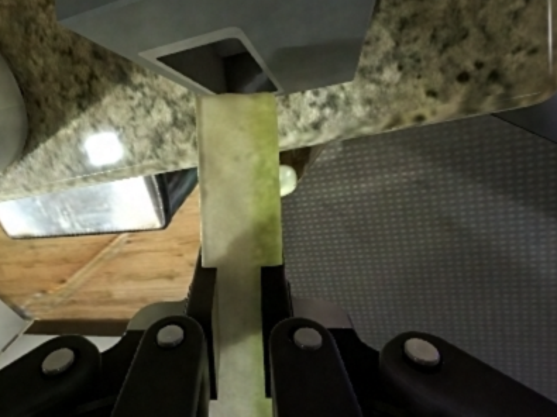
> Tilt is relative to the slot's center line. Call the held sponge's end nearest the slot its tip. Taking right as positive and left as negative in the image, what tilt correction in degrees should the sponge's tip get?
-6°
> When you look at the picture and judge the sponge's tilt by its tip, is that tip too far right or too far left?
The tip is too far right.
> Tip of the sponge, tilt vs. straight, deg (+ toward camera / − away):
5°
